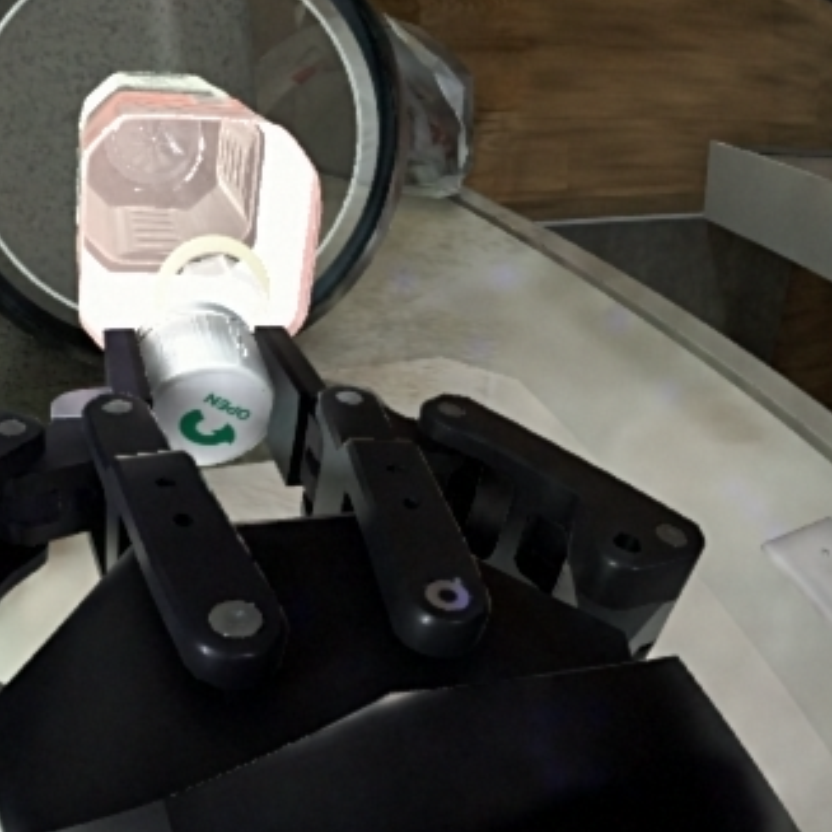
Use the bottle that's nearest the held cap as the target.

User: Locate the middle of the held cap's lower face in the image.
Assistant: (189, 354)
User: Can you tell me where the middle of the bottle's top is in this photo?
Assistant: (225, 325)
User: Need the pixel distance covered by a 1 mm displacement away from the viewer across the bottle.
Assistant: 3.7
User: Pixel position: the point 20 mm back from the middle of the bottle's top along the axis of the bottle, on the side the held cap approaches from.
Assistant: (239, 361)
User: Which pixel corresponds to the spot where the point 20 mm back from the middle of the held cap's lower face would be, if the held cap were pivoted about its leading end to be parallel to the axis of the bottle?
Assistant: (199, 394)
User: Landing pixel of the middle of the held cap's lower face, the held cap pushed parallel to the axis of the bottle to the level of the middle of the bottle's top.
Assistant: (186, 342)
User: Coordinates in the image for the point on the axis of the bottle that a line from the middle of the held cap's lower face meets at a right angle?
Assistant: (230, 337)
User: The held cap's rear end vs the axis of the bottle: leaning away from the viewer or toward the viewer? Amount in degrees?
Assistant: away, 13°
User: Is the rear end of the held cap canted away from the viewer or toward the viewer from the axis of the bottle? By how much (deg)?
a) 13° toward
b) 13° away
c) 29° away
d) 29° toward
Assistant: b
